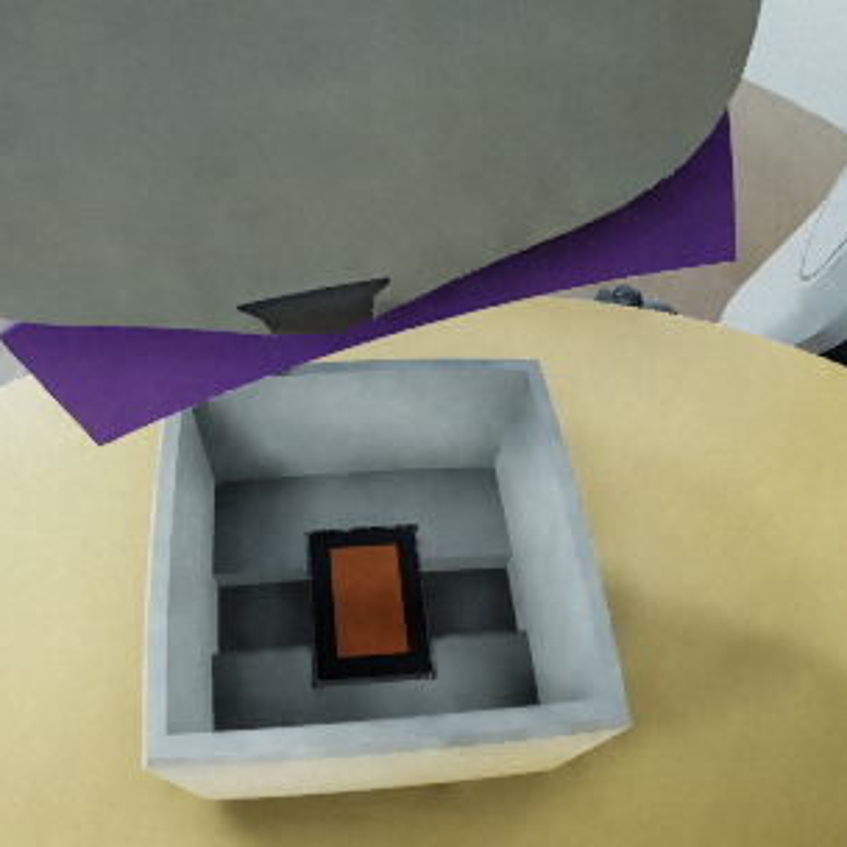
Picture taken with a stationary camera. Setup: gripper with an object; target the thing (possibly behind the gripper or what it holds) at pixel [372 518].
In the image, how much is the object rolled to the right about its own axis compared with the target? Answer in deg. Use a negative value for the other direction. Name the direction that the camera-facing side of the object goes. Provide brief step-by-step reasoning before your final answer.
Across its bottom, its midline runs from (163, 295) to (625, 149)
Matched to the target, that would run from (161, 300) to (622, 145)
So it's rolled about 2° to the left
=> -2
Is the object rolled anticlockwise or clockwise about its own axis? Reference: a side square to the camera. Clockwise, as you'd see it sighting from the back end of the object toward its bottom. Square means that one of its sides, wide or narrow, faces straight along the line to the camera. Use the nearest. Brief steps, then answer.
Across its bottom, its midline runs from (163, 295) to (625, 149)
Square to the camera, that would run from (158, 309) to (614, 140)
So it's rolled about 7° clockwise
=> clockwise
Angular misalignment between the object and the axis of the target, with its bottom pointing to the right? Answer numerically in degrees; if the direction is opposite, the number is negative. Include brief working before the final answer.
Bottom at (379, 207)
10 mm back along its center line: (350, 143)
If it were straight, that would be at (382, 142)
The difference has a component of 32.5 px to the left
At about 8.35 px/mm, that's 32.5 / 8.35 = 3.9 mm
Its back end leans asin(3.9 / 10) = 23° that way, so its bottom points to the right
=> 23
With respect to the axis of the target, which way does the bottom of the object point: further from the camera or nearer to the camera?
nearer
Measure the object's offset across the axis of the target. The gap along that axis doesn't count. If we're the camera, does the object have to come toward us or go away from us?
toward us
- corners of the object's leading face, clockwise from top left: (206, 211), (563, 95), (737, 263), (99, 449)
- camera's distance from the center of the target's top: 8.0 cm
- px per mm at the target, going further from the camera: 6.8
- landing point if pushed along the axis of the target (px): (373, 329)
